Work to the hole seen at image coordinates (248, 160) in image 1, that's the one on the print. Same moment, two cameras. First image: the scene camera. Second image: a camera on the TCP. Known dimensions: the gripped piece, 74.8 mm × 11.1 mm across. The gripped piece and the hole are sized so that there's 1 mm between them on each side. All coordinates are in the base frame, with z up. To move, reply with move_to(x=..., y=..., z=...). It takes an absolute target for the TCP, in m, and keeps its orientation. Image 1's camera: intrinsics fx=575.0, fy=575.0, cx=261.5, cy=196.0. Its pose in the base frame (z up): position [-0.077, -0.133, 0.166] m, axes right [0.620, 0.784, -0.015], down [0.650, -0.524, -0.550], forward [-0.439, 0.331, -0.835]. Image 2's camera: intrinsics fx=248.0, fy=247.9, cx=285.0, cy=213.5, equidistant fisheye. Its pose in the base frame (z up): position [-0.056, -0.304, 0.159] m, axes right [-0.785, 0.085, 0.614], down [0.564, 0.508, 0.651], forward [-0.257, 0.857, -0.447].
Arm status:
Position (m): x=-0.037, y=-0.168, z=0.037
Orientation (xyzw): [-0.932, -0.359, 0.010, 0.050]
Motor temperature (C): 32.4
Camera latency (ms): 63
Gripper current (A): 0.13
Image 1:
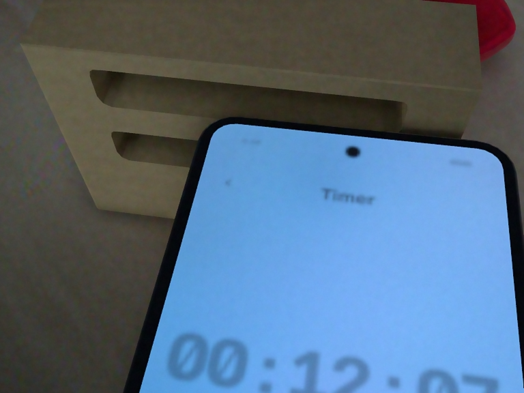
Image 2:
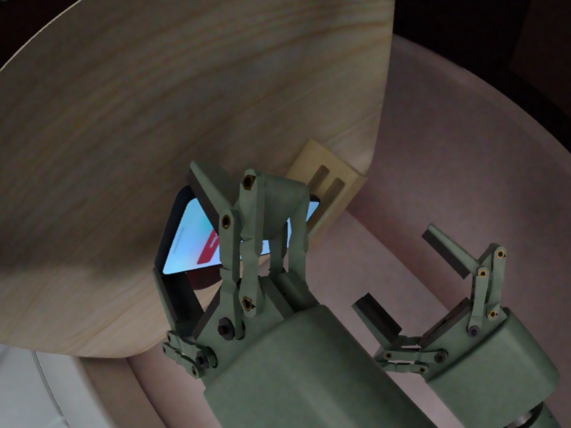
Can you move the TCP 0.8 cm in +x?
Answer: move_to(x=-0.029, y=-0.168, z=0.037)
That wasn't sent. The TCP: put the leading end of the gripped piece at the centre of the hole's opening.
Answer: move_to(x=-0.058, y=-0.186, z=0.021)
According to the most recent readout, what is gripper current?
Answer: 0.13 A
